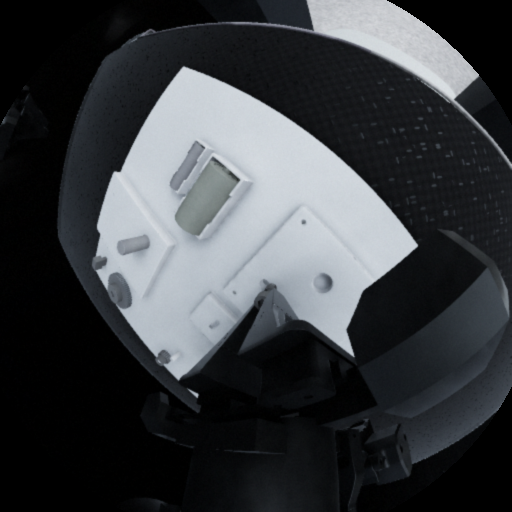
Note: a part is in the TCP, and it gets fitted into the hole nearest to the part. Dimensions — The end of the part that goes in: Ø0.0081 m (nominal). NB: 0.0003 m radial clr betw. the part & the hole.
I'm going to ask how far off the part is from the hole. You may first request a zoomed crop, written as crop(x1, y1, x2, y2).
crop(210, 220, 310, 320)
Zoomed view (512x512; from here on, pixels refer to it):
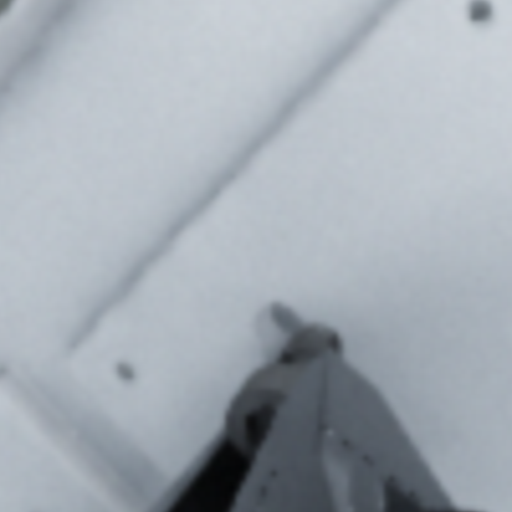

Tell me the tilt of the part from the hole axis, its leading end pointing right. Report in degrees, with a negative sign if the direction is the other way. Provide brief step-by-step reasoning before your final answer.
Leading end at (317, 344)
10 mm back along its center line: (302, 372)
If it were straight, that would be at (298, 369)
The difference has a component of 4.2 px right
At about 6.53 px/mm, that's 4.2 / 6.53 = 0.6 mm
Its tail end leans asin(0.6 / 10) = 3° that way, so its leading end points left
Answer: -3

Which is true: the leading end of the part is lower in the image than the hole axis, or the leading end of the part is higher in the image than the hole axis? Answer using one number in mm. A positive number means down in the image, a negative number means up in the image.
-2.3
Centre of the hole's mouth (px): (278, 329)
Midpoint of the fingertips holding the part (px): (305, 394)
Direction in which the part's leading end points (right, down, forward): [0.29, -0.26, 0.92]
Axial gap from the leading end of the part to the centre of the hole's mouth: 9.5 mm
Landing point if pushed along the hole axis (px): (333, 323)
